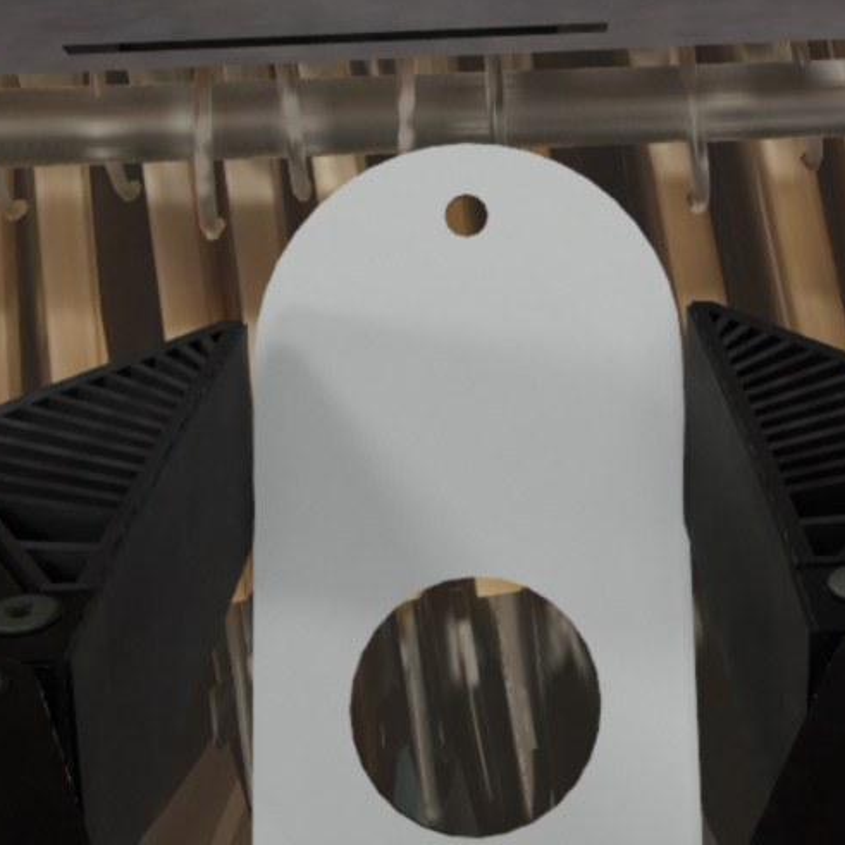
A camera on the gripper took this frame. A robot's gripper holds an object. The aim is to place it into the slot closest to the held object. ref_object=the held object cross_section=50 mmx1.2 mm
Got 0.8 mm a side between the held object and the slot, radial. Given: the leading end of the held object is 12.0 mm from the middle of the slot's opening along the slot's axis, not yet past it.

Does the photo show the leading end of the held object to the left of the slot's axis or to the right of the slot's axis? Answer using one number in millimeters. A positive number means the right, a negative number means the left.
14.5
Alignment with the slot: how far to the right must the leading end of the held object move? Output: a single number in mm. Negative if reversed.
-14.5
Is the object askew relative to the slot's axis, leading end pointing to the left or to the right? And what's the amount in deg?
right, 1°
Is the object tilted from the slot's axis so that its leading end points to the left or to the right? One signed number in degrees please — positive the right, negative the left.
1
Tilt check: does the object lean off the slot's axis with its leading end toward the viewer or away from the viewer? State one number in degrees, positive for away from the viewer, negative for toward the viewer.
-3
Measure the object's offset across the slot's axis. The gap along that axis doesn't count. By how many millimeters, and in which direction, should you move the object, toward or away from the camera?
5.0 mm toward the camera
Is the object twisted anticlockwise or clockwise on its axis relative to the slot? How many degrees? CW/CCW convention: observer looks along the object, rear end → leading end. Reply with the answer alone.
0°
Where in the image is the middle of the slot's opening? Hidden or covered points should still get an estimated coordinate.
(338, 38)
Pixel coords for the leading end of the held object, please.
(465, 144)
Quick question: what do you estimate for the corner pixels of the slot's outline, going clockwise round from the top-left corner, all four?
(113, 44), (558, 25), (557, 33), (119, 51)
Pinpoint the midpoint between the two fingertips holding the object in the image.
(470, 408)
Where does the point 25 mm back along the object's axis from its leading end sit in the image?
(469, 353)
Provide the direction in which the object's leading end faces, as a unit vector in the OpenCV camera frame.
[-0.03, -0.99, 0.17]
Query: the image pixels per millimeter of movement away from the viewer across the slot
2.6
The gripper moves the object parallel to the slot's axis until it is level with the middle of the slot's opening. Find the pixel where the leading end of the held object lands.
(461, 48)
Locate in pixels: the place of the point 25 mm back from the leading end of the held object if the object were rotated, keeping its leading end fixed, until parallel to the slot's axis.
(474, 352)
